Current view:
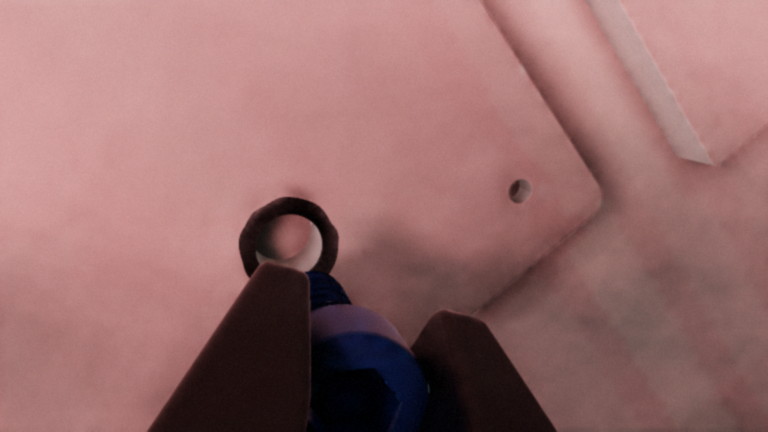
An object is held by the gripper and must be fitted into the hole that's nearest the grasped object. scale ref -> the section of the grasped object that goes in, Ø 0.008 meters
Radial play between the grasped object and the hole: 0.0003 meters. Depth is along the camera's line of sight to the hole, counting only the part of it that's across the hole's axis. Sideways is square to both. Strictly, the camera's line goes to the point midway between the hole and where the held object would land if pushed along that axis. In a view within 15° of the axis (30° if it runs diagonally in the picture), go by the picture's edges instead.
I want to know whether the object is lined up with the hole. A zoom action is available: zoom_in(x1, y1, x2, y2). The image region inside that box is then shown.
zoom_in(150, 82, 500, 432)
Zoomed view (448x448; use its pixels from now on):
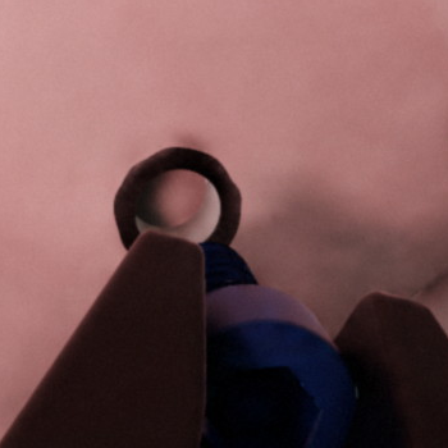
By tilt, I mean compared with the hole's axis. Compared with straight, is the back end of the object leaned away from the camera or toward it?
Toward the camera
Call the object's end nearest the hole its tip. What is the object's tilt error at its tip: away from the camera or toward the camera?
The tip is off by 2° away from the camera.
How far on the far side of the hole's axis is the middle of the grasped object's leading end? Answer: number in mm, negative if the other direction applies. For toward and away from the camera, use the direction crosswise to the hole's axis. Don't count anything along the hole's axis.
2
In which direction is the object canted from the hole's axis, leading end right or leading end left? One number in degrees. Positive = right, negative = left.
1
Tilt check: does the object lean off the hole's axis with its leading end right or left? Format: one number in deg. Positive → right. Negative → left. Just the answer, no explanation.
1
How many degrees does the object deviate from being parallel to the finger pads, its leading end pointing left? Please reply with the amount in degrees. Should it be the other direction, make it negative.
0
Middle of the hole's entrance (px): x=178, y=212
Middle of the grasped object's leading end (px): x=205, y=284
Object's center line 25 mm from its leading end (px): x=253, y=400
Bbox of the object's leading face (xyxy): [158, 239, 250, 328]
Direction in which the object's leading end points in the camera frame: [-0.21, -0.19, 0.96]
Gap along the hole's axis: 15 mm
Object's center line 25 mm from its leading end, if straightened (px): x=268, y=409
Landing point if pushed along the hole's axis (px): x=180, y=235
